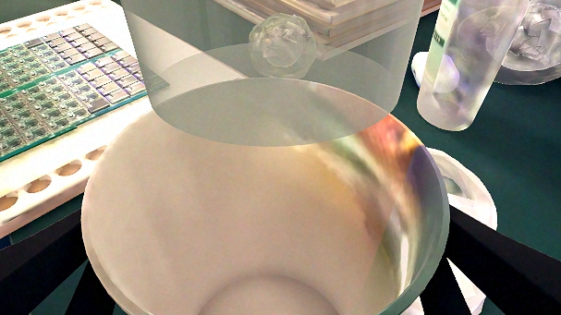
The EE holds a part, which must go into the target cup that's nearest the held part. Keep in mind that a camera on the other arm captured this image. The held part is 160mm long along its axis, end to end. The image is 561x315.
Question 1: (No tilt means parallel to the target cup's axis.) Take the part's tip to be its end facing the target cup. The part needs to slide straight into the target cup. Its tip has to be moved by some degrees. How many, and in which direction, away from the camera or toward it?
9.0 degrees, away from the camera.

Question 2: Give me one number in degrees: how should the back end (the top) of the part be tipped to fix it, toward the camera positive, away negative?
+9.0°

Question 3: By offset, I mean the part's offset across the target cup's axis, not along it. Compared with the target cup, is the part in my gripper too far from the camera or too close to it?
It's too far from the camera.

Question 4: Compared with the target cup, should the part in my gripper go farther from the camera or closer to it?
It should go closer to the camera.

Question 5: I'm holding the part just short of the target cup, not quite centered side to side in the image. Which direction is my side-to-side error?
Rightward.

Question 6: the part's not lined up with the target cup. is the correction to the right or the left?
to the left
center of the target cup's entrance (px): [267, 171]
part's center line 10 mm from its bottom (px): [273, 34]
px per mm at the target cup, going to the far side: 2.9
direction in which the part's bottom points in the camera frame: [0.01, 0.84, 0.55]
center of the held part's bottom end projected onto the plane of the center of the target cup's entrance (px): [274, 162]
